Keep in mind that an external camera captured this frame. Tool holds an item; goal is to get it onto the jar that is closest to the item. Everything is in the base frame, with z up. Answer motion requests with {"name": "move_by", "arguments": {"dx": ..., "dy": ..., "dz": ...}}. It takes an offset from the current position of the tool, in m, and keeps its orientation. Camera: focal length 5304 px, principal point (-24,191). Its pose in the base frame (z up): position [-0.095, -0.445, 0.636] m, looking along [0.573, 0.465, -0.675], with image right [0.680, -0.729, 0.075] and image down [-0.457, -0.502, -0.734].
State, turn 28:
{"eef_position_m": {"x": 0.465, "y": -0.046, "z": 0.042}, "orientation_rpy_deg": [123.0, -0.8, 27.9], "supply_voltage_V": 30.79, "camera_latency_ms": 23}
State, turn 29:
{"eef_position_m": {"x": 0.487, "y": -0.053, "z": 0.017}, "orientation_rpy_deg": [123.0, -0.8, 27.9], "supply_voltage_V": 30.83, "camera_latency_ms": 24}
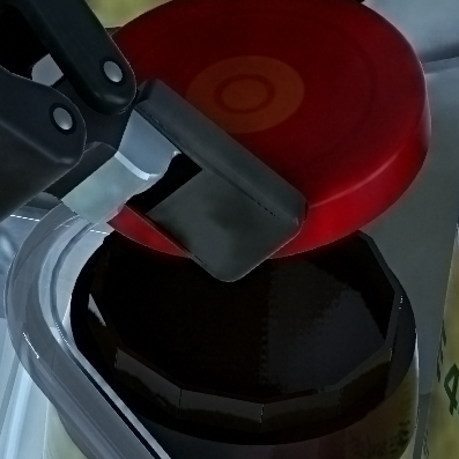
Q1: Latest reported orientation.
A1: [123.0, -0.8, 27.9]
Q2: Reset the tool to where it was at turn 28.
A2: {"name": "move_by", "arguments": {"dx": -0.022, "dy": 0.007, "dz": 0.025}}
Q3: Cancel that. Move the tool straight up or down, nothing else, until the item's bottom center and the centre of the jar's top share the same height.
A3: {"name": "move_by", "arguments": {"dx": 0.000, "dy": 0.000, "dz": -0.039}}
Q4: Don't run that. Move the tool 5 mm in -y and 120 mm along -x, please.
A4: {"name": "move_by", "arguments": {"dx": -0.120, "dy": -0.005, "dz": 0.000}}
